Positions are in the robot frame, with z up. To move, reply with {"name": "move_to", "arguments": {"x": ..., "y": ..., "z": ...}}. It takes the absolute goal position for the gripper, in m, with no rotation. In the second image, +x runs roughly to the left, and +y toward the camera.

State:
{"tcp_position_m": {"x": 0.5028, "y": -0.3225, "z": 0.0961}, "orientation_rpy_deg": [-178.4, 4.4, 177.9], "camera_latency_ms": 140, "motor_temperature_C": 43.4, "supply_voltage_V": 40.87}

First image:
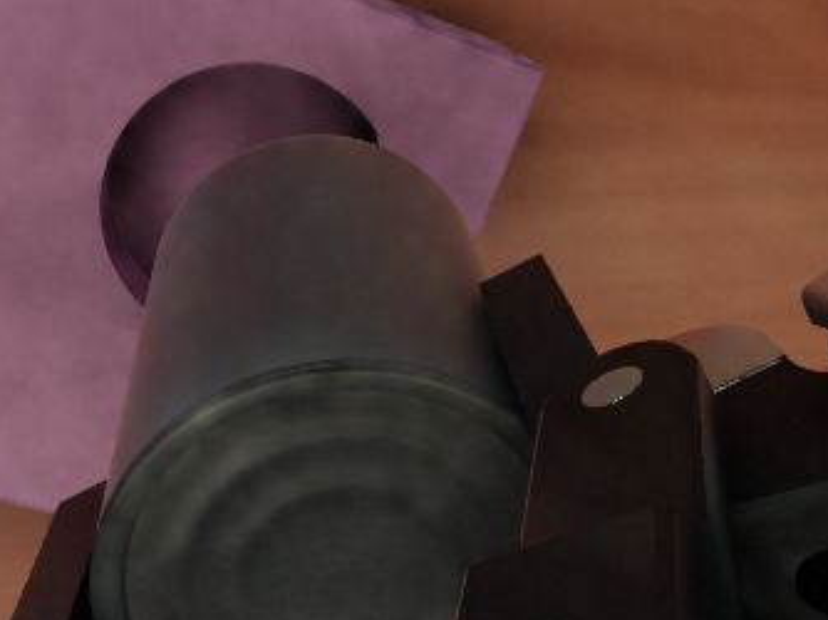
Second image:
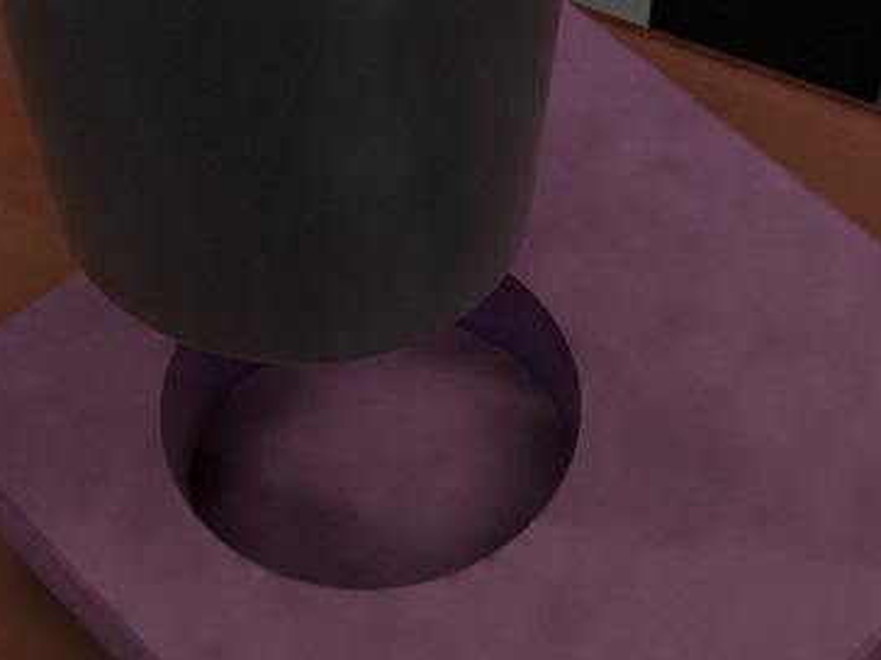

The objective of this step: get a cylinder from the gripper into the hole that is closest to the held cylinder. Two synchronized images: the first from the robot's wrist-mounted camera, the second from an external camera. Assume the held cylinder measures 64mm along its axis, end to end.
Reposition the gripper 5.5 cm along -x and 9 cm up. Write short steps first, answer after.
Now at {"x": 0.5028, "y": -0.3225, "z": 0.0961}
Move by {"x": -0.0550, "y": 0.0000, "z": 0.0900}
x: 0.5028 - 0.0550 = 0.4478
y: -0.3225 + 0.0000 = -0.3225
z: 0.0961 + 0.0900 = 0.1861
=> {"name": "move_to", "arguments": {"x": 0.4478, "y": -0.3225, "z": 0.1861}}
